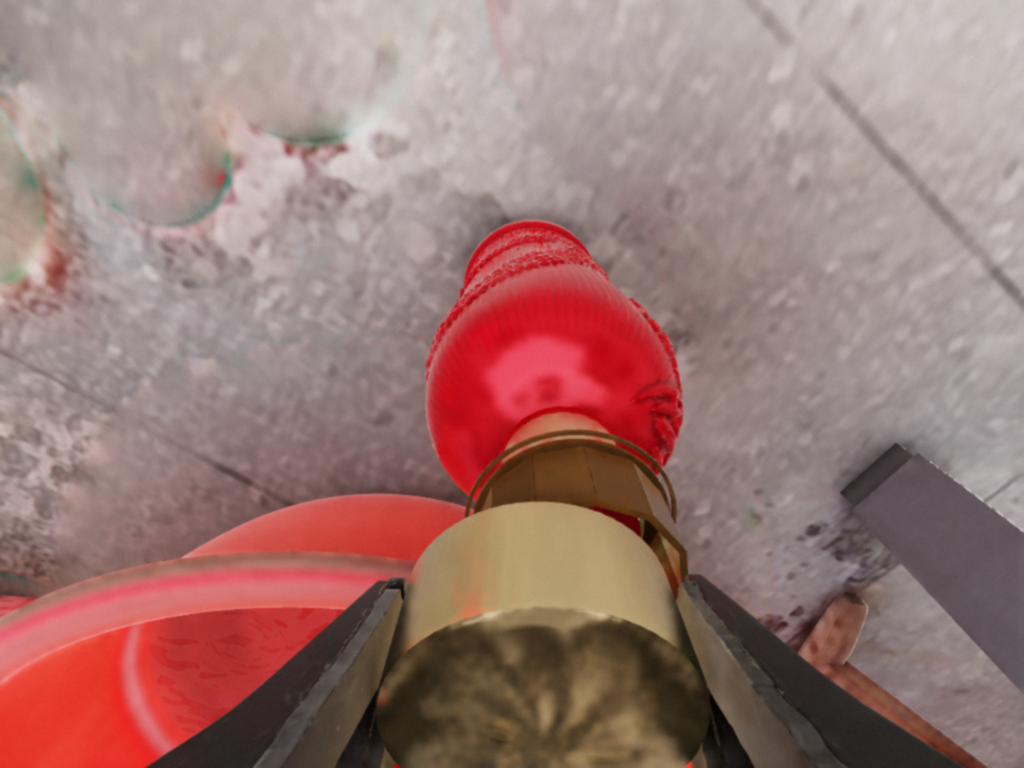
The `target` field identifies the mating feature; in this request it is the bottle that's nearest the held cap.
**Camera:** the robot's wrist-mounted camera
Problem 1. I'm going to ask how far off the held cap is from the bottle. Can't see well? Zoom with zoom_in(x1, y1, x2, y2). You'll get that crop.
zoom_in(280, 228, 820, 768)
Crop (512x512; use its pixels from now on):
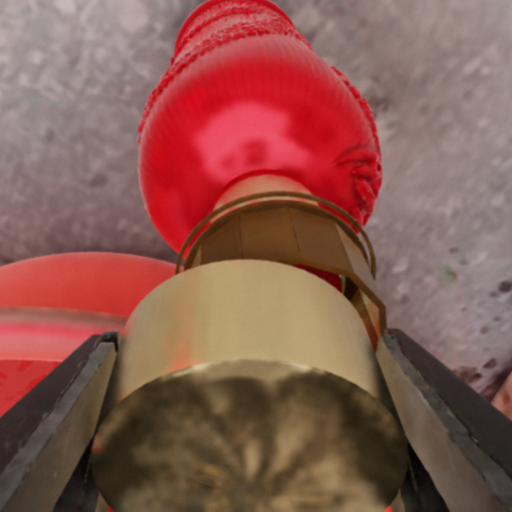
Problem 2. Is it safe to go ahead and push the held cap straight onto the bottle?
No. Shift the held cap 8.8 mm right and 2.6 mm to the far side. Then slide it straight on.
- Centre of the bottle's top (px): (286, 341)
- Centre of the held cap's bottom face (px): (243, 357)
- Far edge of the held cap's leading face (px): (255, 438)
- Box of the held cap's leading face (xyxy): [120, 257, 367, 438]
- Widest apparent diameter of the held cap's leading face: 248 px
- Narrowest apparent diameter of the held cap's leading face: 181 px
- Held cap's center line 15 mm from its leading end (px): (246, 430)
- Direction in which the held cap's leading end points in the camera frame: [0.01, -0.42, 0.91]
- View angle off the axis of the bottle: 47 degrees
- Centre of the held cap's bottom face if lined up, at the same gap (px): (290, 362)
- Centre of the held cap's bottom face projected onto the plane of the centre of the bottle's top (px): (242, 336)
